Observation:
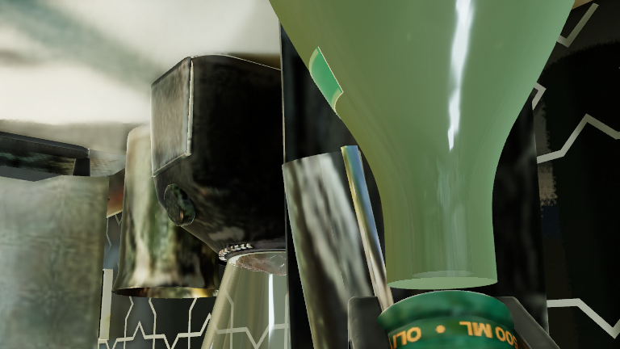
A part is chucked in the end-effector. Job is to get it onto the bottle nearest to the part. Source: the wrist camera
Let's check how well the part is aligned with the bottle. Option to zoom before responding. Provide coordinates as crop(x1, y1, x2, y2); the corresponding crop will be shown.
crop(340, 159, 530, 349)
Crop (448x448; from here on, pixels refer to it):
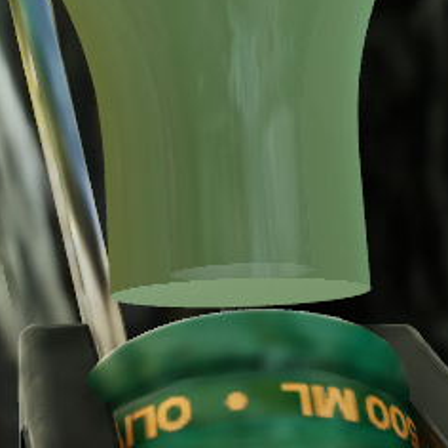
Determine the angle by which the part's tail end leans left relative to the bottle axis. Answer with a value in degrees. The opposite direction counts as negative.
-4
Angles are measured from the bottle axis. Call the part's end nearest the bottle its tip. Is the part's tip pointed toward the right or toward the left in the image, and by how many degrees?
Toward the left, 4°
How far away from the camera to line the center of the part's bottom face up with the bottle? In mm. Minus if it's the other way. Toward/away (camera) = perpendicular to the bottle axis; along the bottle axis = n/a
-0.7
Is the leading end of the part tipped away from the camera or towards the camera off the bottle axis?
Away
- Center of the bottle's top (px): [238, 293]
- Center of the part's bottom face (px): [239, 379]
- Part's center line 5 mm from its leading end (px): [246, 427]
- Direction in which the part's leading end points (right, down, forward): [-0.01, -0.79, 0.62]
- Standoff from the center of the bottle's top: 8.2 mm
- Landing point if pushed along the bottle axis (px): [233, 294]
